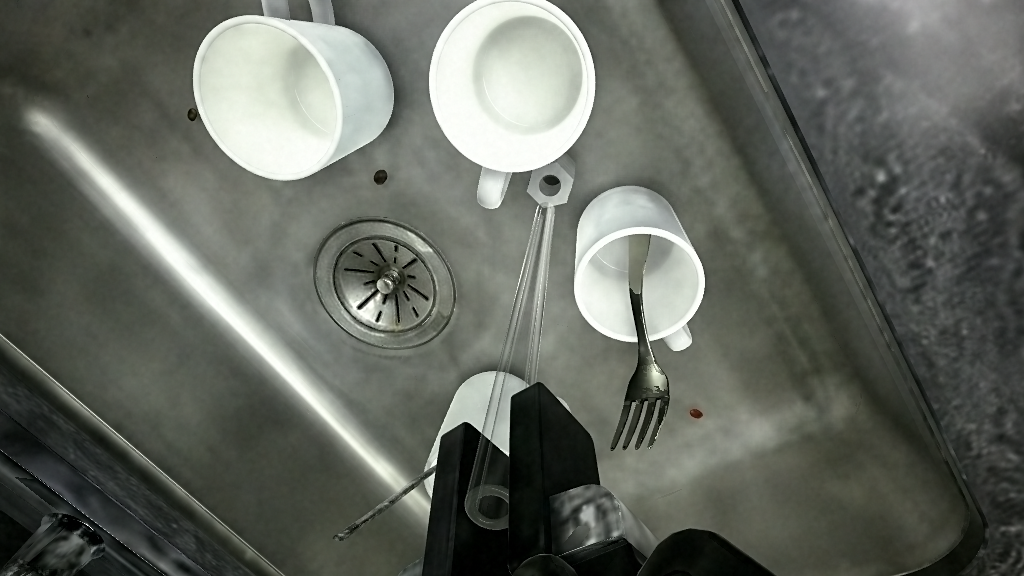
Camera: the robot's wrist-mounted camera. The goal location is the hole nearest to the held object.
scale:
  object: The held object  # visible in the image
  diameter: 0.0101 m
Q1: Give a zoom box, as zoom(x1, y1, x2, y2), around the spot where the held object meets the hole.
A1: zoom(500, 150, 600, 250)
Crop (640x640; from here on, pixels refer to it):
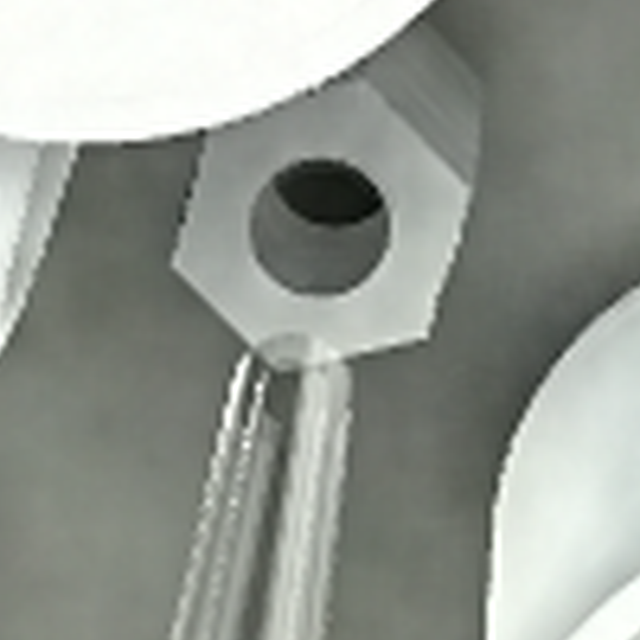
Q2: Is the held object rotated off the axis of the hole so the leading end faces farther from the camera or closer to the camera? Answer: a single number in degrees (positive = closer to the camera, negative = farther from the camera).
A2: -3
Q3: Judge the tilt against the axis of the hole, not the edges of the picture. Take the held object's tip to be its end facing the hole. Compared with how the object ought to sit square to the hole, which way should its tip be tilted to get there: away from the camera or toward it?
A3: Toward it
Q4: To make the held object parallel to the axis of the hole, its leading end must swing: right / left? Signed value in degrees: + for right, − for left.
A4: 1
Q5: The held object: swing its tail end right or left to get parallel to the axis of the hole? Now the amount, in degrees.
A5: 1° left
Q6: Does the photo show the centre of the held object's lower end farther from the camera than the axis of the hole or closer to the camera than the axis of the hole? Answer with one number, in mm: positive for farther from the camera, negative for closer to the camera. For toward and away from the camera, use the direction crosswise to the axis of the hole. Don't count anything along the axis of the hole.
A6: 7.8
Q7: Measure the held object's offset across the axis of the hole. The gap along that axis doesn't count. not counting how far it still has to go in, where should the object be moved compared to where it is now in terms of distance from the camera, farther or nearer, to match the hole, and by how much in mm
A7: nearer, 7.8 mm
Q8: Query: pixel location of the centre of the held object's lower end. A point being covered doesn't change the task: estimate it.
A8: [293, 391]
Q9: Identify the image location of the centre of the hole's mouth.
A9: [319, 228]
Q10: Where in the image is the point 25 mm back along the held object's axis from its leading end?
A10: [278, 470]
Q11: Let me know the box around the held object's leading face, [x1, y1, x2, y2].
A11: [234, 334, 351, 448]
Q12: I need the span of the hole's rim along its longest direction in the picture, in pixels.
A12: 141
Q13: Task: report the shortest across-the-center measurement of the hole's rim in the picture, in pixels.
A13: 138
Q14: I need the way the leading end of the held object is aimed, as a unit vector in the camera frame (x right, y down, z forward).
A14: [0.11, -0.39, 0.92]
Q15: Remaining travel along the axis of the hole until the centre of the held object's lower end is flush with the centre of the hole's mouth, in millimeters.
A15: Hard to tell when looking along the axis: about 0 to 29 mm. A look from the side would help.
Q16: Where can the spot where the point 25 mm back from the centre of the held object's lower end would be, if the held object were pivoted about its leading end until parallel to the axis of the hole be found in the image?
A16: [271, 486]
